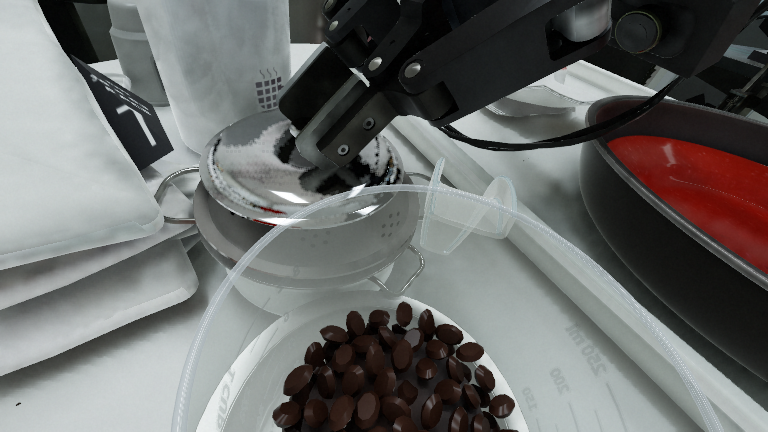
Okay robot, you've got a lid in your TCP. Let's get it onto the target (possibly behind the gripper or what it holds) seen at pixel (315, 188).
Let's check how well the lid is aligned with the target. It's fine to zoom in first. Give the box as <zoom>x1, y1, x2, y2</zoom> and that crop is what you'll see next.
<zoom>100, 0, 500, 400</zoom>
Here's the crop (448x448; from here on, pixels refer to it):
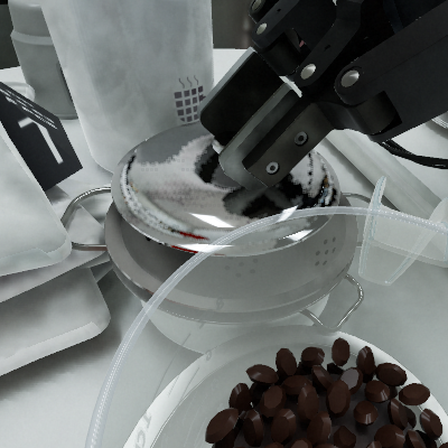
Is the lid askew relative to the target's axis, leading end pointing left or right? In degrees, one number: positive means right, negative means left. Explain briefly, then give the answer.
Leading end at [234, 177]
10 mm back along its center line: [233, 157]
If it were straight, that would be at [234, 157]
The difference has a component of 0.1 px left
At about 2.4 px/mm, that's 0.1 / 2.4 = 0.0 mm
Its back end leans asin(0.0 / 10) = 0° that way
=> 0
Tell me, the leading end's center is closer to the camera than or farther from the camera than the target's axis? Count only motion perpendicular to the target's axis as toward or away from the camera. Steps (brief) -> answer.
Leading end at [234, 177], target at [241, 210]
Gap along the axis ≈ 3.4 mm
Pushed straight on, it lands at [234, 183]
Its miss has a component of 26.9 px farther from the camera
Scale that way ≈ 1.37 px/mm
Offset = 26.9 / 1.37 = 19.6 mm
=> Farther
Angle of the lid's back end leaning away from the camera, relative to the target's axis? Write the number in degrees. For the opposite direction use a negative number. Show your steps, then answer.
If it were straight, the lid would be seen about 56° from end-on
It's seen about 55° from end-on
Its back end leans 56 - 55 = 1° closer to the camera, so its leading end points farther from the camera
=> -1
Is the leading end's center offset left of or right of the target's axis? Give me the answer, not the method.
Left
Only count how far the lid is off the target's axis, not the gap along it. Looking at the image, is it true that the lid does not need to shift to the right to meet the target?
No
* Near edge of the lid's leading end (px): [233, 257]
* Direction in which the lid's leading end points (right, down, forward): [-0.16, 0.70, 0.69]
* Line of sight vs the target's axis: 51 degrees
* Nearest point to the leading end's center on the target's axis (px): [241, 204]
